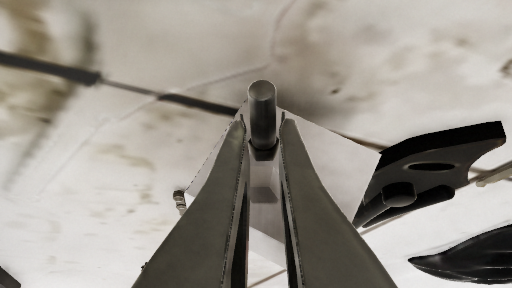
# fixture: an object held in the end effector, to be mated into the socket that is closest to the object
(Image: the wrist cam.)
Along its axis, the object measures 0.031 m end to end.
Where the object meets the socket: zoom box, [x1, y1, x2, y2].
[190, 90, 380, 280]
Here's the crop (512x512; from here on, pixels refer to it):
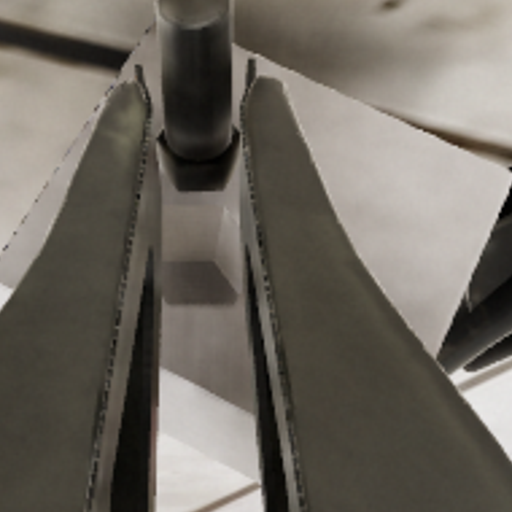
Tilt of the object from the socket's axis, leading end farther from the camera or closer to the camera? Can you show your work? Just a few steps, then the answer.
If it were straight, the object would be seen about 29° from end-on
It's seen about 35° from end-on
Its rear end leans 35 - 29 = 6° farther from the camera, so its leading end points closer to the camera
=> Closer
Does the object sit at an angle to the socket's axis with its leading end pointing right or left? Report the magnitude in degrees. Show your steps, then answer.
Leading end at x=199, y=164
30 mm back along its center line: x=194, y=6
If it were straight, that would be at x=218, y=32
The difference has a component of 28.7 px left
At about 9.22 px/mm, that's 28.7 / 9.22 = 3.1 mm
Its rear end leans asin(3.1 / 30) = 6° that way, so its leading end points right
=> Right, 6°
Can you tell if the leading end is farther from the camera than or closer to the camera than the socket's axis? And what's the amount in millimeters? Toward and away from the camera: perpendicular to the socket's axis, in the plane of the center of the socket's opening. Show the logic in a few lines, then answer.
Leading end at x=199, y=164, socket at x=196, y=254
Gap along the axis ≈ 14.9 mm
Pushed straight in, it lands at x=192, y=214
Its miss has a component of 38.9 px farther from the camera
Scale that way ≈ 6.57 px/mm
Offset = 38.9 / 6.57 = 5.9 mm
=> Farther, 5.9 mm
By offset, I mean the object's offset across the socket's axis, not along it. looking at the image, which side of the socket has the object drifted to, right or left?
left
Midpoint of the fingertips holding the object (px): x=196, y=111
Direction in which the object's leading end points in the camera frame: [0.04, 0.59, 0.81]
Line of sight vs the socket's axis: 24°
